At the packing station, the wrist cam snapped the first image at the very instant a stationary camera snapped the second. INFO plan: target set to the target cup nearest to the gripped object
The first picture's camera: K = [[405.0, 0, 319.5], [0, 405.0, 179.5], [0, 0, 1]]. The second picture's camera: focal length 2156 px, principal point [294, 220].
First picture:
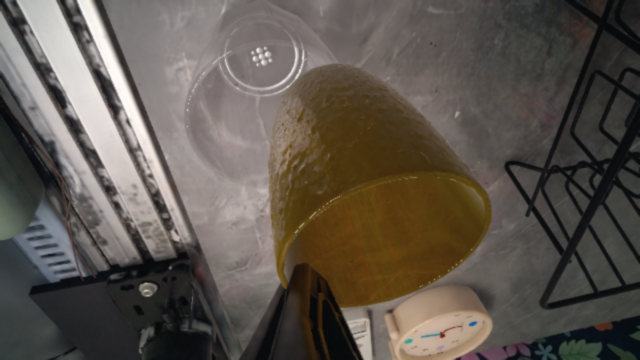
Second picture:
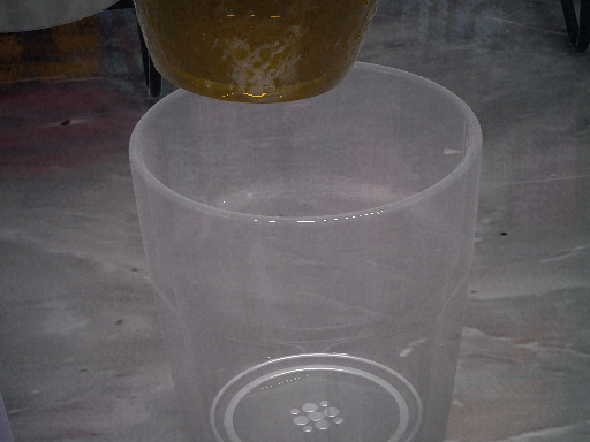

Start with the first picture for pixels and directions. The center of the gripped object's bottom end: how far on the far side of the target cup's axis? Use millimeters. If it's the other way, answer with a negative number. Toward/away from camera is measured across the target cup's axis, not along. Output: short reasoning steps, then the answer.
The first picture: leading end at [329, 109], target cup at [274, 124]
The second picture: leading end at [251, 65], target cup at [305, 134]
Let g be the gap along the axis, d the offset away from the first picture's camera, and s the offset to the right in the first picture
s ≈ 27.3 mm
In the first picture it looks -2.6 mm out along the axis: 0.53 g + 0.84 d - 0.11 s = -2.6
In the second picture it looks 17.4 mm out along the axis: 0.89 g + 0.15 d + 0.44 s = 17.4
Solving: g = 6.7 mm, d = -3.7 mm
=> -3.7

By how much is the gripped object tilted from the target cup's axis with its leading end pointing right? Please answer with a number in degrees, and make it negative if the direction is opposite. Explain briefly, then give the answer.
Leading end at [329, 109]
50 mm back along its center line: [360, 185]
If it were straight, that would be at [357, 176]
The difference has a component of 1.7 px right
At about 2.65 px/mm, that's 1.7 / 2.65 = 0.6 mm
Its back end leans asin(0.6 / 50) = 1° that way, so its leading end points left
=> -1

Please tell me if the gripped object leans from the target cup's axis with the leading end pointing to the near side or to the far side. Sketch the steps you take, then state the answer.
Leading end at [329, 109]
50 mm back along its center line: [360, 185]
If it were straight, that would be at [357, 176]
The difference has a component of 10.0 px to the far side
At about 1.95 px/mm, that's 10.0 / 1.95 = 5.1 mm
Its back end leans asin(5.1 / 50) = 6° that way, so its leading end points to the near side
=> near side
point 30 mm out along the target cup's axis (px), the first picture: [281, 161]
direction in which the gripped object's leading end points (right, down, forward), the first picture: [-0.22, -0.70, 0.68]
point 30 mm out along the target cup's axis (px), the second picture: [300, 18]
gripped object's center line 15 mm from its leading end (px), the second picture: [254, 8]
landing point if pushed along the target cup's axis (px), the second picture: [252, 90]
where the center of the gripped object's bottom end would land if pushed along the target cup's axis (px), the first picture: [326, 102]
